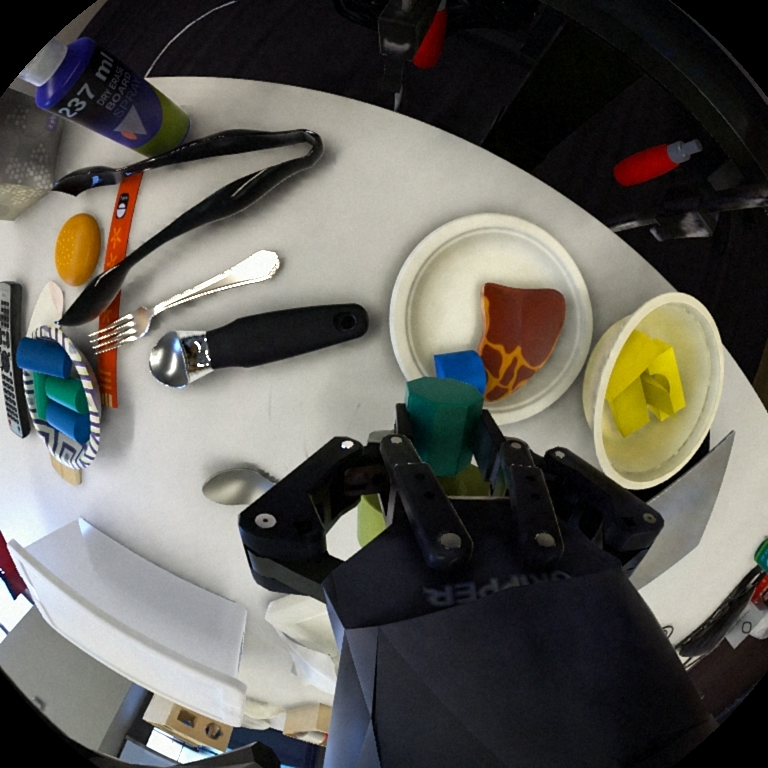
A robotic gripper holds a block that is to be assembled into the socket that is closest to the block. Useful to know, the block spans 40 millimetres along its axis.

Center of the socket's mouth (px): x=429, y=482
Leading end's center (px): x=434, y=456
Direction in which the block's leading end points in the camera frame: [-0.07, 0.93, 0.35]
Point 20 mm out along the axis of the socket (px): x=434, y=452
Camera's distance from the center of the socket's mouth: 19.4 cm
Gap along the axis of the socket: 18.3 mm
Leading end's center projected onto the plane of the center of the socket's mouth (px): x=430, y=484

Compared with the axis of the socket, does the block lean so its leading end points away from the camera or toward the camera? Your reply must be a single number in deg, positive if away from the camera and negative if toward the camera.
5

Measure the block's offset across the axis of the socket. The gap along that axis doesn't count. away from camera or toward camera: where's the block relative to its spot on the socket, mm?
toward camera, 2.2 mm

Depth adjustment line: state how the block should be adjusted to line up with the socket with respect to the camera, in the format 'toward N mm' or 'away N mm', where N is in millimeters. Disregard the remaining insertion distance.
away 2.2 mm
